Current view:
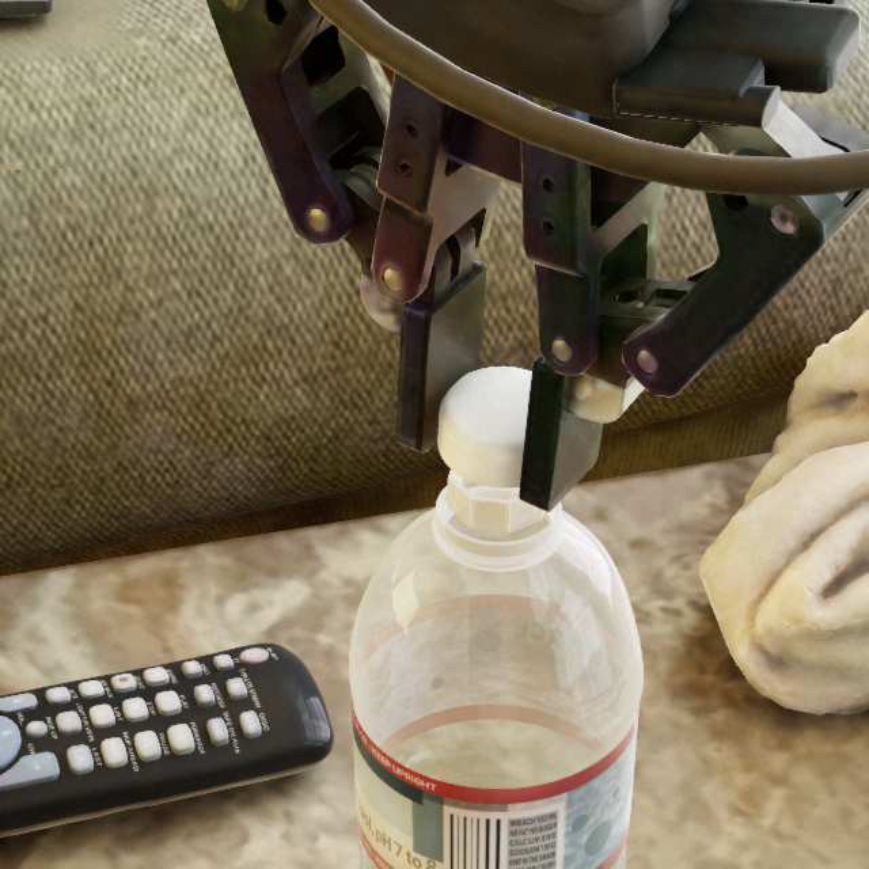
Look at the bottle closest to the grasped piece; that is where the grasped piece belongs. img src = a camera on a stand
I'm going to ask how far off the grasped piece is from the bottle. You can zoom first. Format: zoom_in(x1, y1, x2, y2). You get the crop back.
zoom_in(420, 390, 600, 570)
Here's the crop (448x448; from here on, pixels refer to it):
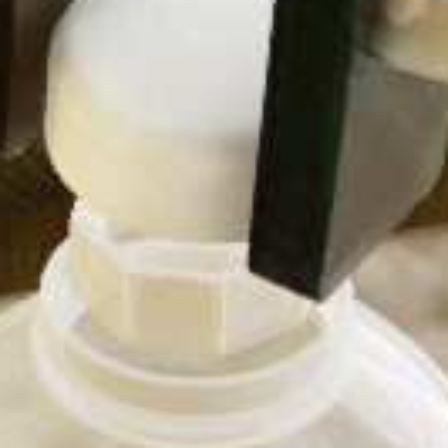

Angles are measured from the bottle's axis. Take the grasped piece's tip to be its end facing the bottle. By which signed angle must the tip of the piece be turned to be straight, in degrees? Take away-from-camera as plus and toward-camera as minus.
-7°

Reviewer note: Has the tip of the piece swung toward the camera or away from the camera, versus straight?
The tip has swung 7° away from the camera.

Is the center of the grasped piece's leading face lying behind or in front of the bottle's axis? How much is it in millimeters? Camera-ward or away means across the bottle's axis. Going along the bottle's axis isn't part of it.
Behind, 2 mm
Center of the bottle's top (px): (197,205)
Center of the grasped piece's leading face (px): (205,133)
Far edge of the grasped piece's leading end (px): (207,24)
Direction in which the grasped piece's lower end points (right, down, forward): [-0.01, 0.72, 0.69]
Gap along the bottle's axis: 6 mm
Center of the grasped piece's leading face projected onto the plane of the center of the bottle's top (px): (204,188)
